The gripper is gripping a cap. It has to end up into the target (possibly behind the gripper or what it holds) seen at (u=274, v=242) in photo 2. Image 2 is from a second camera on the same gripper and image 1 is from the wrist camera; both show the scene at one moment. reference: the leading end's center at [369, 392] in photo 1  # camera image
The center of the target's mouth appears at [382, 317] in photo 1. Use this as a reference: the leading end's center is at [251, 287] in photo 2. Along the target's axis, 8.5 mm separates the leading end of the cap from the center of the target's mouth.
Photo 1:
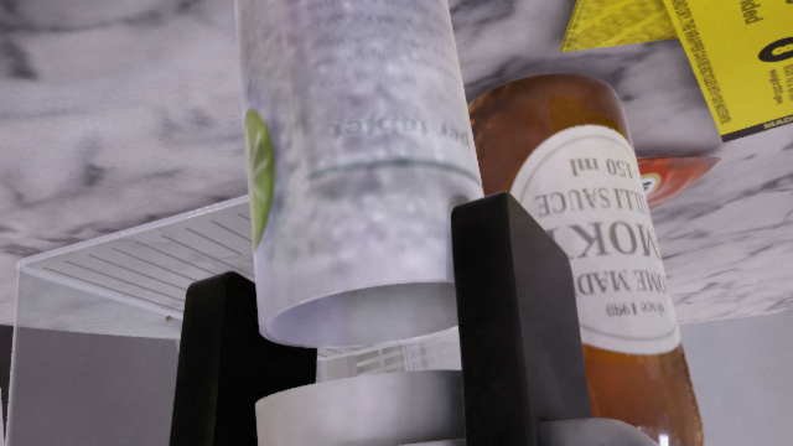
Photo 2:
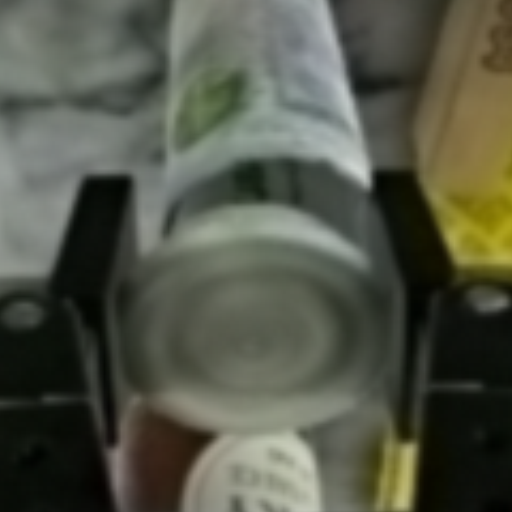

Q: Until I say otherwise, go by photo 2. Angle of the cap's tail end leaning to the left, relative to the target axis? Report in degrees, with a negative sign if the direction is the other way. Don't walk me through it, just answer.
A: 1

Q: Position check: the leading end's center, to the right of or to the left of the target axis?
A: left

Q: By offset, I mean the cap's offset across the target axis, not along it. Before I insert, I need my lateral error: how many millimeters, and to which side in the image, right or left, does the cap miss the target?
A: 3 mm, left

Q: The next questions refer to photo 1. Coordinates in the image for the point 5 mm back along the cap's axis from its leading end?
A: [374, 434]

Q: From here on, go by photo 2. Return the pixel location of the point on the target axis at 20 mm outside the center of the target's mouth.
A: [284, 342]

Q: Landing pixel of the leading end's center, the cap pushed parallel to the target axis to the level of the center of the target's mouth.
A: [248, 247]

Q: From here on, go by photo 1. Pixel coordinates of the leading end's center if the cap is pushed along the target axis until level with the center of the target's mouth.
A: [361, 324]
